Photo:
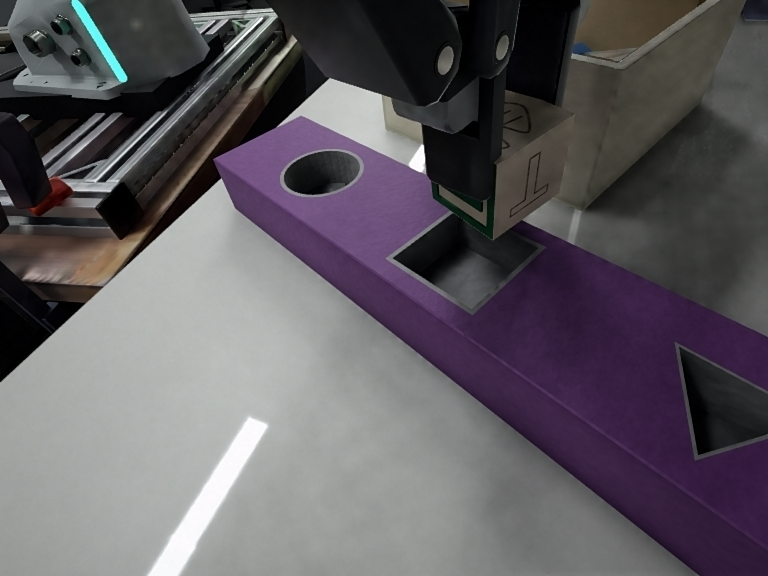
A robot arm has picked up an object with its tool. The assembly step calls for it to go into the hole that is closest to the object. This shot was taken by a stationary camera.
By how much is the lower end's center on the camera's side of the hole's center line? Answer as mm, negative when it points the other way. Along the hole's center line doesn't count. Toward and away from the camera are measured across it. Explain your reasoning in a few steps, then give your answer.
Lower end at (493, 196), hole at (464, 253)
Gap along the axis ≈ 10.9 mm
Pushed straight in, it lands at (491, 221)
Its miss has a component of 33.1 px away from the camera
Scale that way ≈ 1.91 px/mm
Offset = 33.1 / 1.91 = 17.3 mm
Answer: -17.3

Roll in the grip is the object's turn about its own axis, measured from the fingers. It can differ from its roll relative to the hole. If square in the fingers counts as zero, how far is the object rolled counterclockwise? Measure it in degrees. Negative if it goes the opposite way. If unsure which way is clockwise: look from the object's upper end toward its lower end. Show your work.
Across its lower end, its midline runs from (464, 177) to (526, 217)
Square in the fingers, that would run from (458, 182) to (532, 212)
So it's rolled about 12° clockwise
Answer: -12

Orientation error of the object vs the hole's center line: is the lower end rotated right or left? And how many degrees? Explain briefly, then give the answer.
Lower end at (493, 196)
10 mm back along its center line: (495, 172)
If it were straight, that would be at (496, 170)
The difference has a component of 1.2 px left
At about 3.18 px/mm, that's 1.2 / 3.18 = 0.4 mm
Its upper end leans asin(0.4 / 10) = 2° that way, so its lower end points right
Answer: right, 2°

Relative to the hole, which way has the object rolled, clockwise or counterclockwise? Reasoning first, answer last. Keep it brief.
Across its lower end, its midline runs from (464, 177) to (526, 217)
Matched to the hole, that would run from (460, 180) to (530, 213)
So it's rolled about 8° clockwise
Answer: clockwise

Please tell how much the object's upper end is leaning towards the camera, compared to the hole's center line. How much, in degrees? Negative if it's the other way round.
5
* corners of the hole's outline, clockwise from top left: (392, 258), (459, 207), (538, 247), (470, 309)
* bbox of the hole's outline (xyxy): [392, 207, 538, 309]
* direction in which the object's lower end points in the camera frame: [0.16, 0.60, 0.79]
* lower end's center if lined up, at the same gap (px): (465, 228)
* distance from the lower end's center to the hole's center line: 19.2 mm
